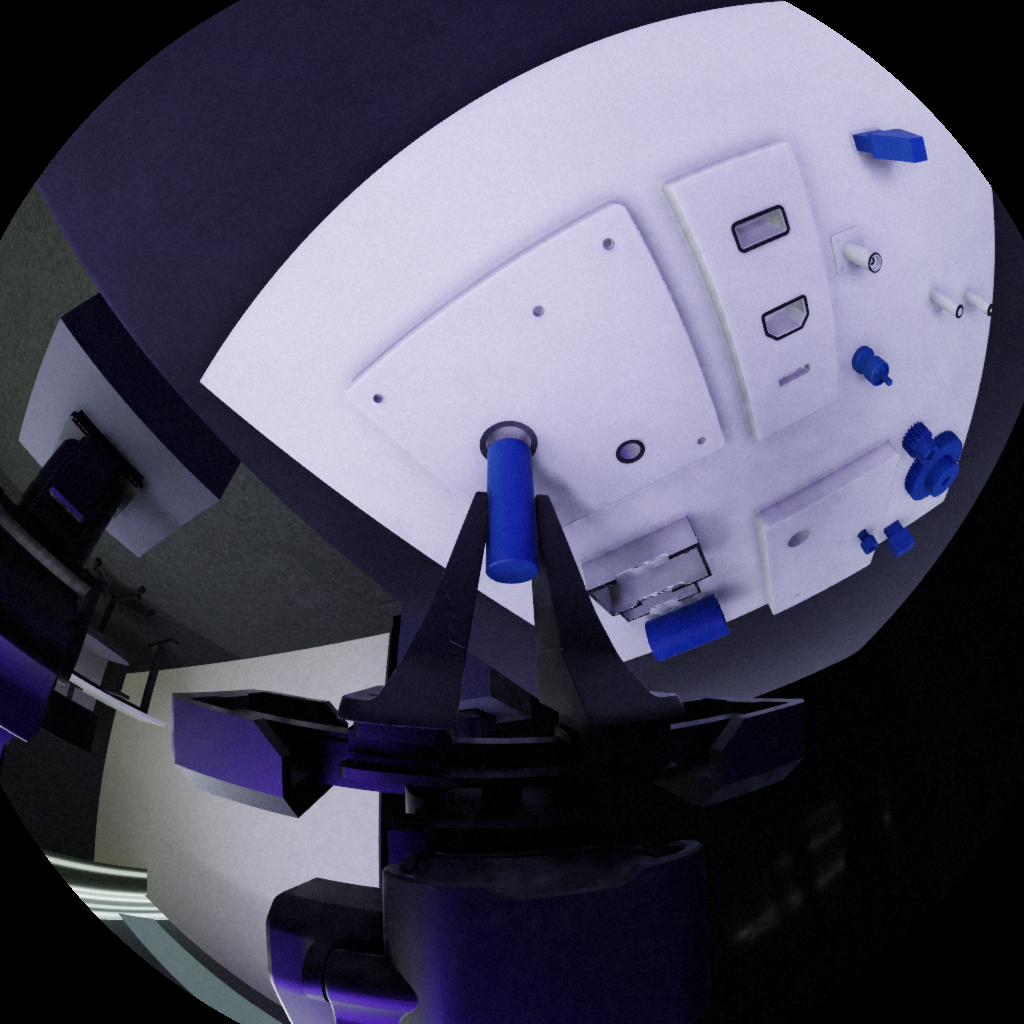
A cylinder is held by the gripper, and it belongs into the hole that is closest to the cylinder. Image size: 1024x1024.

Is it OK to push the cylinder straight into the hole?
No. Tilt the cylinder's rear end 3° right and 7° closer to the camera, pivoting on its leading end. Then push it straight in.

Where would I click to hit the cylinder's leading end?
(509, 452)

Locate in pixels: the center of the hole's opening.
(508, 445)

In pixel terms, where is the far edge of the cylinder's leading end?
(510, 467)

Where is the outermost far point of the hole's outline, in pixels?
(510, 462)

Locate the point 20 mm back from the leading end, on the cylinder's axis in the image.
(510, 495)

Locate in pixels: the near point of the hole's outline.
(506, 426)

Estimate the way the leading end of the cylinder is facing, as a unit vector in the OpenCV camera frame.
[-0.02, -0.82, 0.58]

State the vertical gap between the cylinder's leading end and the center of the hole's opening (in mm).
4.5

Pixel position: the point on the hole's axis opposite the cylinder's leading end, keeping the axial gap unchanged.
(509, 452)

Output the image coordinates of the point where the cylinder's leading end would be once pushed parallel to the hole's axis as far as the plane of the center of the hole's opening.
(508, 445)
